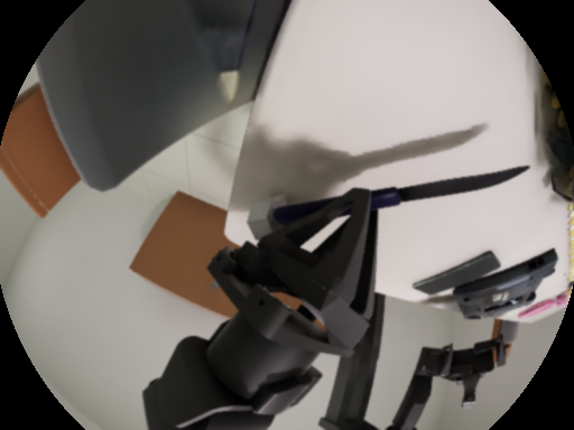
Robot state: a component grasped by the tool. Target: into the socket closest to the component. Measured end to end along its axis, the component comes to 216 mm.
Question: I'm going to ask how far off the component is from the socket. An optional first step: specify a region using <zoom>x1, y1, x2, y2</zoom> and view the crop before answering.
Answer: <zoom>230, 150, 350, 270</zoom>
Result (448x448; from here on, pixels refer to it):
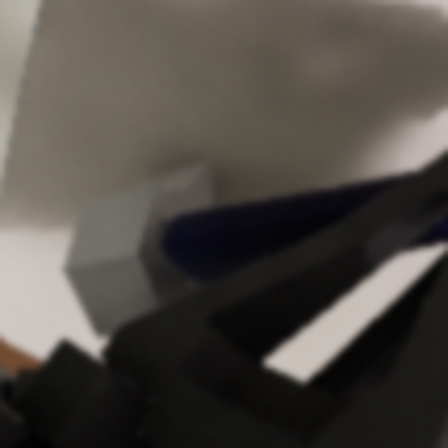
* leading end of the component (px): x=175, y=256
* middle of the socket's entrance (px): x=188, y=256
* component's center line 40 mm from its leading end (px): x=310, y=231
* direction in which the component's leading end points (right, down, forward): [-0.78, 0.15, 0.60]
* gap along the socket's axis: 1 mm
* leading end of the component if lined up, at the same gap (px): x=191, y=256
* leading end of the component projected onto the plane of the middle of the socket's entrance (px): x=171, y=257
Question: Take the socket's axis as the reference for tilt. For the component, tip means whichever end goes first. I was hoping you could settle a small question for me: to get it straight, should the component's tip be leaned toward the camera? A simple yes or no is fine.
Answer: Yes
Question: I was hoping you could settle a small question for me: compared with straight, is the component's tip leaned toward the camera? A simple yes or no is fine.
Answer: No
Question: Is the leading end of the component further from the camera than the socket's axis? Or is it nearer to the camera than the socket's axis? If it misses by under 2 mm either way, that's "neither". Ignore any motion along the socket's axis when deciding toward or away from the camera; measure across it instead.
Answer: nearer
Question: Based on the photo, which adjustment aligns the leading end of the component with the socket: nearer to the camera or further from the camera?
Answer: further
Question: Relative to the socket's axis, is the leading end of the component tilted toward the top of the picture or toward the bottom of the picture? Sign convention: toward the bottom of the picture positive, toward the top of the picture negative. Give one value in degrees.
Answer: 0
